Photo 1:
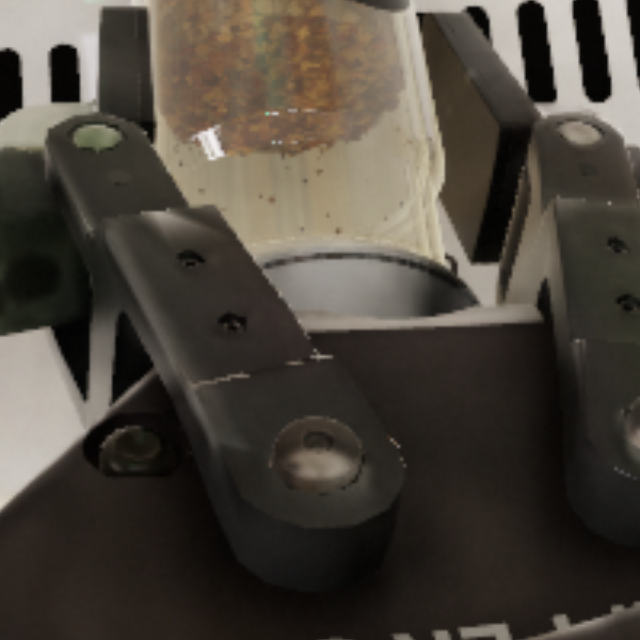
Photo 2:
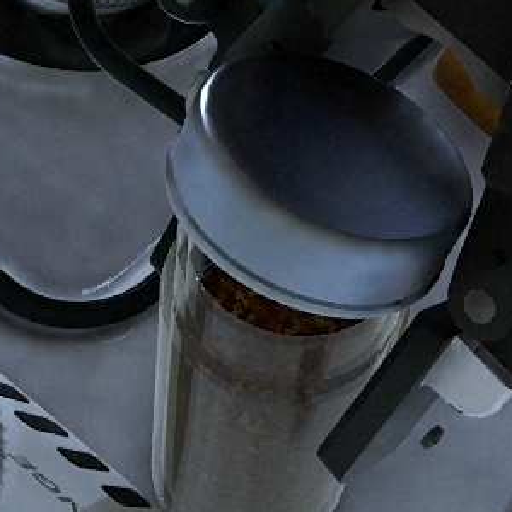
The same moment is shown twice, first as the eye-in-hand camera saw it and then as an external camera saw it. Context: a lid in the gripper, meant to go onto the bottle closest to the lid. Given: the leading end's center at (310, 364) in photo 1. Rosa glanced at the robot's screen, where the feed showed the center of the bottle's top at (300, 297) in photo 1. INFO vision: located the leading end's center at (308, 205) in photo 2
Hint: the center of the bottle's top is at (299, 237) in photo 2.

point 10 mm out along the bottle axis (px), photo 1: (307, 367)
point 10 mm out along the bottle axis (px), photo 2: (307, 201)
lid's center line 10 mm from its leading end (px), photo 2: (332, 158)
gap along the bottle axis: 10 mm
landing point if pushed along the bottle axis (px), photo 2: (301, 239)
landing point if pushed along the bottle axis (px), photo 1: (304, 297)
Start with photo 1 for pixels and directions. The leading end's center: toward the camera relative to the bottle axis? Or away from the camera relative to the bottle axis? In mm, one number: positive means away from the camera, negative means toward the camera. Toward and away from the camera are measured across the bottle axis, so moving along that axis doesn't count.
0
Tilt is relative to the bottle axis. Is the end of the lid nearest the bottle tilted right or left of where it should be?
left
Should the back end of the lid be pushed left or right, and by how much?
Left, 3.4°
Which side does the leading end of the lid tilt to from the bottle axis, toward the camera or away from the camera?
away
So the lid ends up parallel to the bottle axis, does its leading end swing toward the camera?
yes
